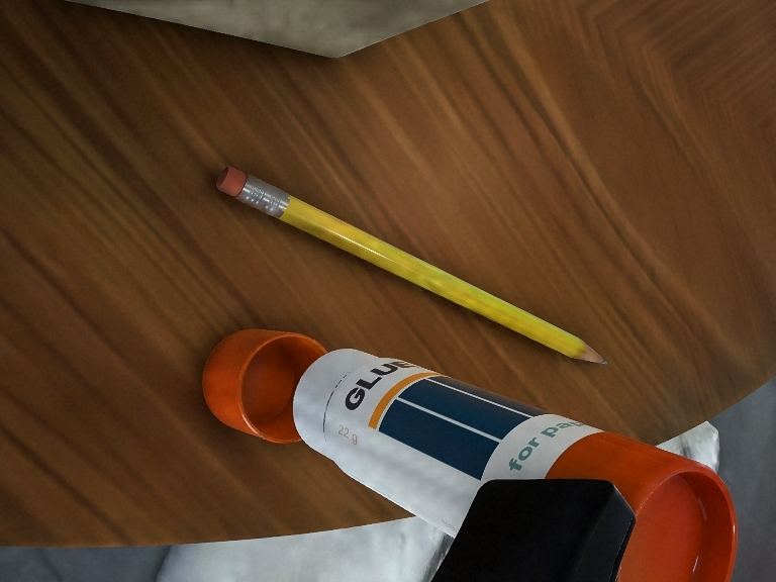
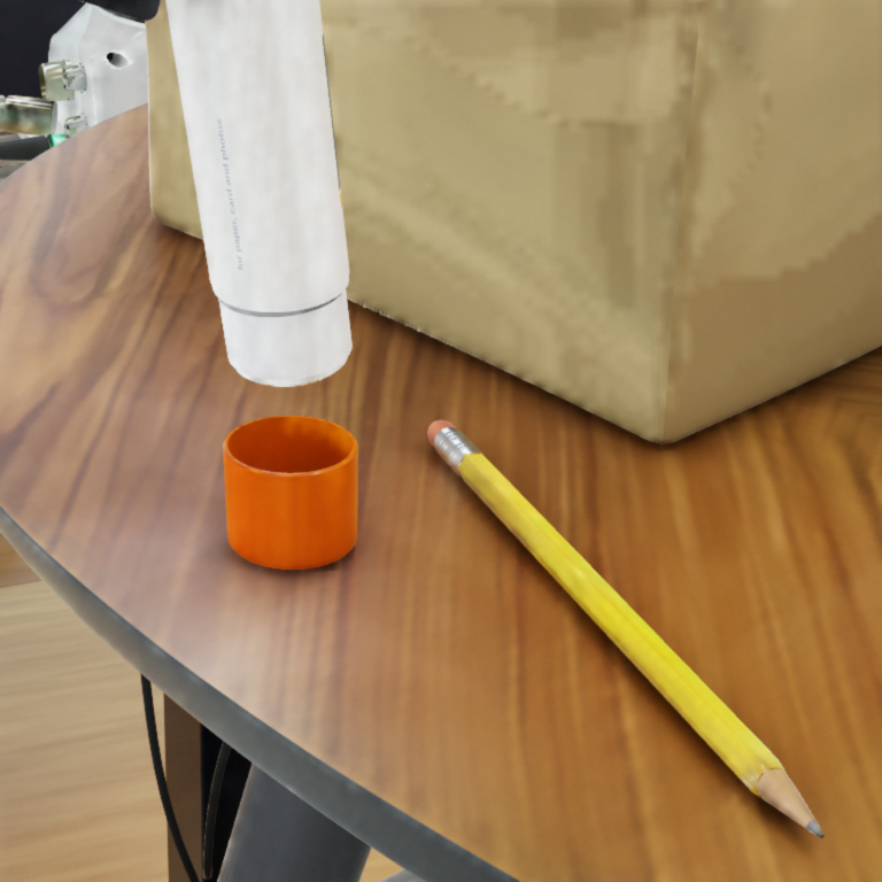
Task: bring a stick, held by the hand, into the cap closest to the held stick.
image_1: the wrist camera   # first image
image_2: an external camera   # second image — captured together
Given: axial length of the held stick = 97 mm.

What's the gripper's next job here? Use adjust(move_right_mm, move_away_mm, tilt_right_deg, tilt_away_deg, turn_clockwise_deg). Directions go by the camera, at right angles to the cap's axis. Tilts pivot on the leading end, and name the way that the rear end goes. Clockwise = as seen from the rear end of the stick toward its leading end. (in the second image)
adjust(-0.5, 2.0, 5, 3, 0)
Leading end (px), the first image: (335,399)
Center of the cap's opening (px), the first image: (289,387)
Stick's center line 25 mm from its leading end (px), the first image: (395,423)
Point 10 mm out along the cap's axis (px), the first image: (308,391)
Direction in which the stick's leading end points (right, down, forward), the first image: [-0.54, -0.10, 0.84]
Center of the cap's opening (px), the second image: (290,444)
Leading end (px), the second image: (291,362)
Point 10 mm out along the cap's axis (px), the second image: (289,401)
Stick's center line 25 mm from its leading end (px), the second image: (278,247)
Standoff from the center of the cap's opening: 19.6 mm
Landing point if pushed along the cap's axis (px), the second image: (293,449)
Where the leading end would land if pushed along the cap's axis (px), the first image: (295,390)
